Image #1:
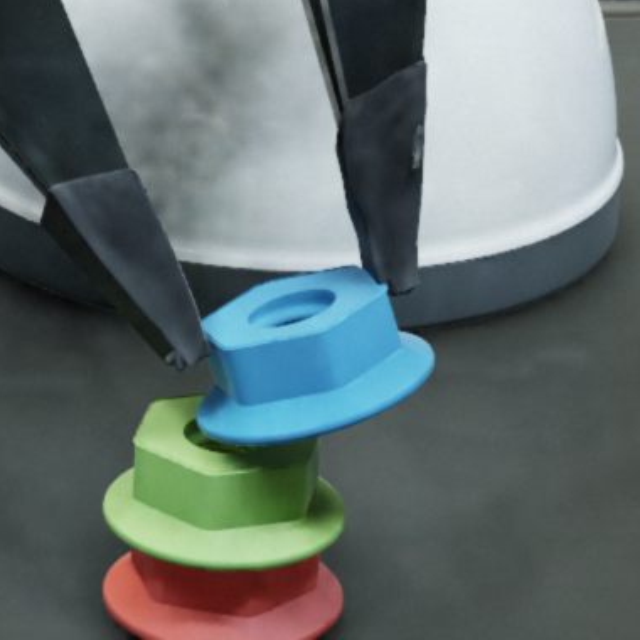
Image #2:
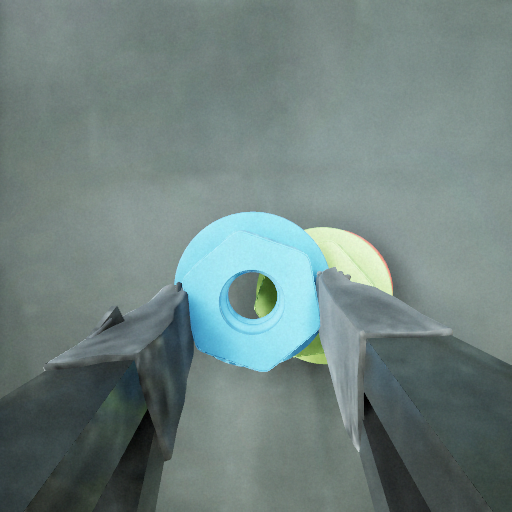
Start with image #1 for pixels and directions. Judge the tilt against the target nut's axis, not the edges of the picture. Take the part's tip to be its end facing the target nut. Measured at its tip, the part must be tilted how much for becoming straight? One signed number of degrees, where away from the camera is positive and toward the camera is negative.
+4.2°
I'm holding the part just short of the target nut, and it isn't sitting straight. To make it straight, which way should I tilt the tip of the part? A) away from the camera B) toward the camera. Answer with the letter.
A
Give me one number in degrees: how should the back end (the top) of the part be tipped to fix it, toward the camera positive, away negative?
+4.2°
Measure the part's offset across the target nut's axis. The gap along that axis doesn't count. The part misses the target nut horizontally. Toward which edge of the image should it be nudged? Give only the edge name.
left
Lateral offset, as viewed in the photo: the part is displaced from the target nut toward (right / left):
Right
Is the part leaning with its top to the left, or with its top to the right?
Top to the left
